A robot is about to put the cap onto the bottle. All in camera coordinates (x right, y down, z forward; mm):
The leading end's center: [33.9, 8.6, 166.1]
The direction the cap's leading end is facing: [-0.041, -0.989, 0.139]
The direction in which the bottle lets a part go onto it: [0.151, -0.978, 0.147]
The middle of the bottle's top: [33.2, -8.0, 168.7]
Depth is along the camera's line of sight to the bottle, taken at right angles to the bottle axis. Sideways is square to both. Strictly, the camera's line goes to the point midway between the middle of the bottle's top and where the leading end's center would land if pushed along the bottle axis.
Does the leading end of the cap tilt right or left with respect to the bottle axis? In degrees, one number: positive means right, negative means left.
-11

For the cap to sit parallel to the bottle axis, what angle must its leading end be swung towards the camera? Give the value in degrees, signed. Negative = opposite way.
-2

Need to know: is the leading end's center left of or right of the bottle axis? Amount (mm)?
3.2 mm right
